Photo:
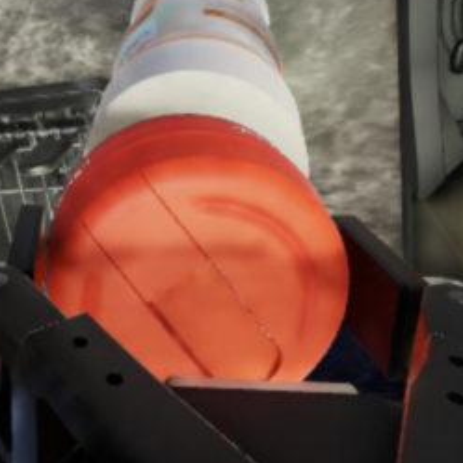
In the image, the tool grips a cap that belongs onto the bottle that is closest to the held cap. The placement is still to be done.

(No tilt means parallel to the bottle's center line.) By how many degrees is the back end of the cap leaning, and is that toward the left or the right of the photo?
11°, toward the right.

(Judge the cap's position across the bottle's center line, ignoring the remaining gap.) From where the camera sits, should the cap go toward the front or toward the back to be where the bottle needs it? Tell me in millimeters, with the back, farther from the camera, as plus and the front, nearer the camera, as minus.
-12.8 mm

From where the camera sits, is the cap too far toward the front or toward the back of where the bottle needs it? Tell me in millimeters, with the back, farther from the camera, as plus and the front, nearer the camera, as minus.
+12.8 mm

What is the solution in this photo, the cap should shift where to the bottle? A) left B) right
B

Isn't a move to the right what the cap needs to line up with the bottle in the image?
Yes

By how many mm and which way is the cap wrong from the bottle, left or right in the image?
2.7 mm left

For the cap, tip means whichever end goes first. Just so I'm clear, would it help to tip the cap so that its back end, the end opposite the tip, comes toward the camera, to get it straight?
No

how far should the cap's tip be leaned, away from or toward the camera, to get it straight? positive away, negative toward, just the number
-5°

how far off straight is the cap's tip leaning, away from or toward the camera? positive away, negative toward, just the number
+5°
